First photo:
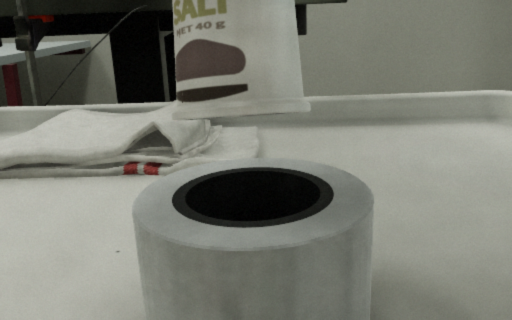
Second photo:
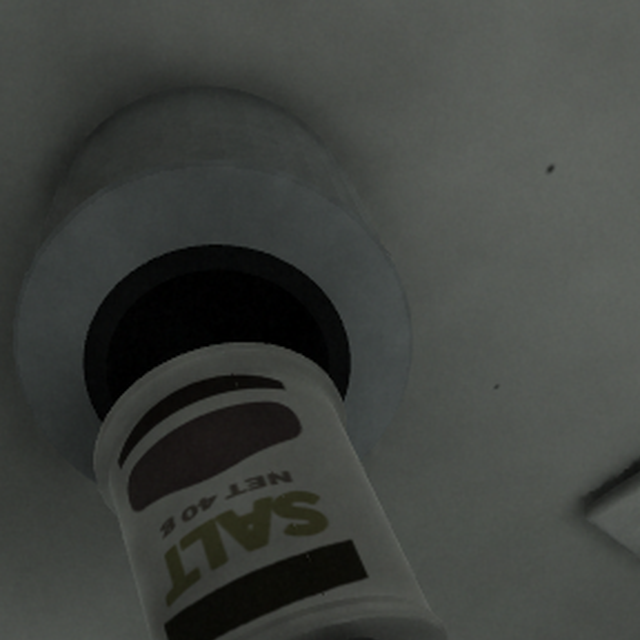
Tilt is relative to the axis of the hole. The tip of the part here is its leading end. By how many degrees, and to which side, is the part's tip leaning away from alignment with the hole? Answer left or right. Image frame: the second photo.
12 degrees, left
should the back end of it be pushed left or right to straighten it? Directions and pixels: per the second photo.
left
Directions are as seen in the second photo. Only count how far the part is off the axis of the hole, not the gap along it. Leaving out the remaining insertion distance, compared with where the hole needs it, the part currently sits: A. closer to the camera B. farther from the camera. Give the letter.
A
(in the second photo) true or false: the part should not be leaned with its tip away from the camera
false
